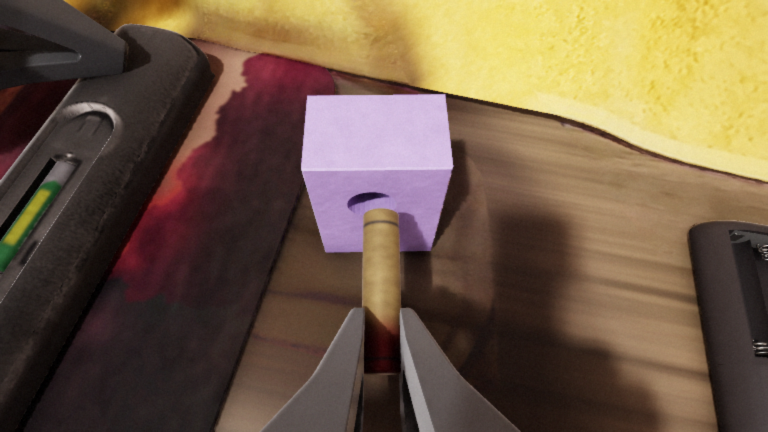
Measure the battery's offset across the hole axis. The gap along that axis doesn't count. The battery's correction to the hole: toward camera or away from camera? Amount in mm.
Away from camera, 10 mm.
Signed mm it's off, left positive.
-3 mm
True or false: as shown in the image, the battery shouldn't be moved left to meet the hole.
False
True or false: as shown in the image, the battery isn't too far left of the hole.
True
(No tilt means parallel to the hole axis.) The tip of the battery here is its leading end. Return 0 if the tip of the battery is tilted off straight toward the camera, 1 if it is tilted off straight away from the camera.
0
